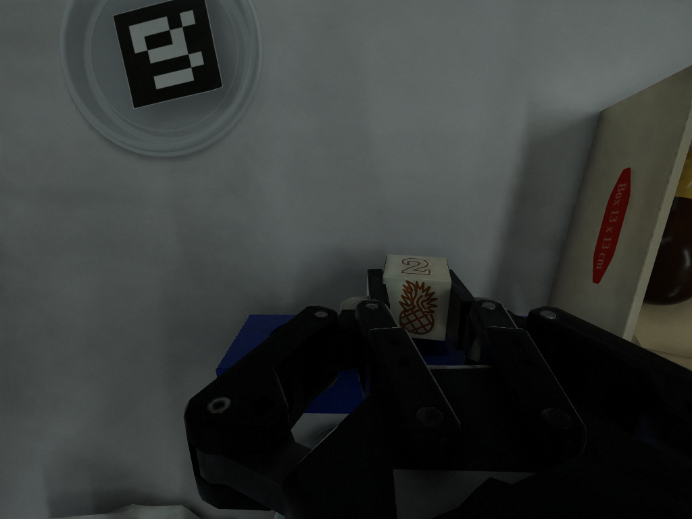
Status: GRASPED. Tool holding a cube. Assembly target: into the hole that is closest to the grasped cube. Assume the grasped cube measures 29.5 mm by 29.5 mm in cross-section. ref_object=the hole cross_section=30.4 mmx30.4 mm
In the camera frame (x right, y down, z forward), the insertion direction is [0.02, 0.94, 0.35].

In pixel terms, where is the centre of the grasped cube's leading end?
(412, 321)
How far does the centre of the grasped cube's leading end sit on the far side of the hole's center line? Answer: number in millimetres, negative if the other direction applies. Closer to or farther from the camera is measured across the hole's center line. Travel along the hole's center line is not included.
2
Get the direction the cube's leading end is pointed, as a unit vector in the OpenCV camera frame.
[0.00, 0.94, 0.35]
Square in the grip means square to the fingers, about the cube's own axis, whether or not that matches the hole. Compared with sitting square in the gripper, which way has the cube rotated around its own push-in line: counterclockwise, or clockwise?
It has rotated clockwise, by 10 degrees.
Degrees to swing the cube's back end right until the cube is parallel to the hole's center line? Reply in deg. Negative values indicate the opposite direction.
-1
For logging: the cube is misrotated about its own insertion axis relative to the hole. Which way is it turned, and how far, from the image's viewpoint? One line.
clockwise 8 degrees
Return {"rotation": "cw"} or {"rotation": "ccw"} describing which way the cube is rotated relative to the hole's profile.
{"rotation": "cw"}
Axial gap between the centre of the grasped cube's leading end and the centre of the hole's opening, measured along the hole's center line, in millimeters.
7 mm
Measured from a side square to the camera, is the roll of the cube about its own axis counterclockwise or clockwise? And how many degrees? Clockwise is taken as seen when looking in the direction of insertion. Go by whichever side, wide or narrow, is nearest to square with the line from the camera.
counterclockwise, 2°
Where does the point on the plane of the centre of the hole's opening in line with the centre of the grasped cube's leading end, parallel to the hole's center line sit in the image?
(411, 334)
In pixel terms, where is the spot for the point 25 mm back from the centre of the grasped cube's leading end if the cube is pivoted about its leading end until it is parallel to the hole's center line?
(414, 275)
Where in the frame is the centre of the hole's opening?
(411, 336)
